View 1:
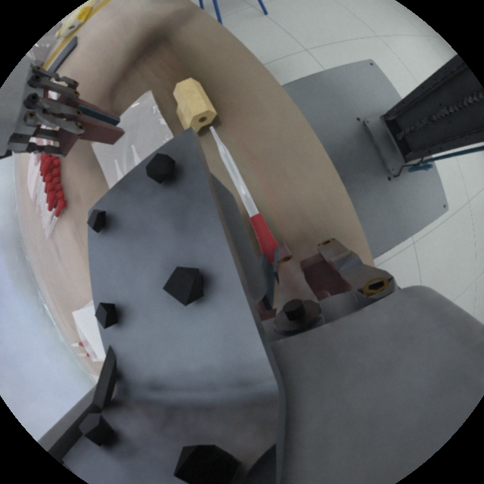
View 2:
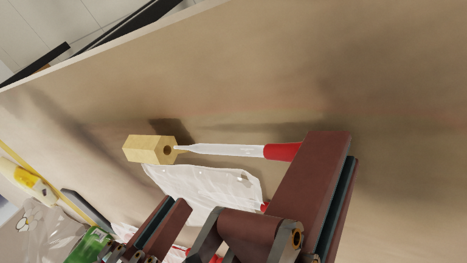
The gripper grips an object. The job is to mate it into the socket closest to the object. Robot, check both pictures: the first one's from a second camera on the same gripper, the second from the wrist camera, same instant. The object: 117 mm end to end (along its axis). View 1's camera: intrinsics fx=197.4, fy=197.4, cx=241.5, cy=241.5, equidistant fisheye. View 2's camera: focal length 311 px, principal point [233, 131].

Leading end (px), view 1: [211, 127]
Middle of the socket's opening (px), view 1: [202, 119]
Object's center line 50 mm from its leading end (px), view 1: [238, 180]
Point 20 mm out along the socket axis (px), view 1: [212, 138]
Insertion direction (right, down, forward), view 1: [-0.43, -0.90, -0.09]
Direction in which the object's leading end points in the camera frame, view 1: [-0.43, -0.90, -0.11]
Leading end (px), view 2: [174, 147]
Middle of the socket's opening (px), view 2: [167, 150]
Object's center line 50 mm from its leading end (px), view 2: [228, 149]
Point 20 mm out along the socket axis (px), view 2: [185, 151]
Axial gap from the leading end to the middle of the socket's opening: 10.3 mm
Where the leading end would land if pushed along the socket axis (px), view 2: [165, 146]
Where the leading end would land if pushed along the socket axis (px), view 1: [206, 118]
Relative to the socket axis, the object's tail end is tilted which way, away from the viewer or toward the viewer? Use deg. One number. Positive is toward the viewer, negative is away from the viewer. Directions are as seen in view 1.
-1
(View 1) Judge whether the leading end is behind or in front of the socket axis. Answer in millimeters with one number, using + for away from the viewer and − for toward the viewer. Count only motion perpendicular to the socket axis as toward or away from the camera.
0.3
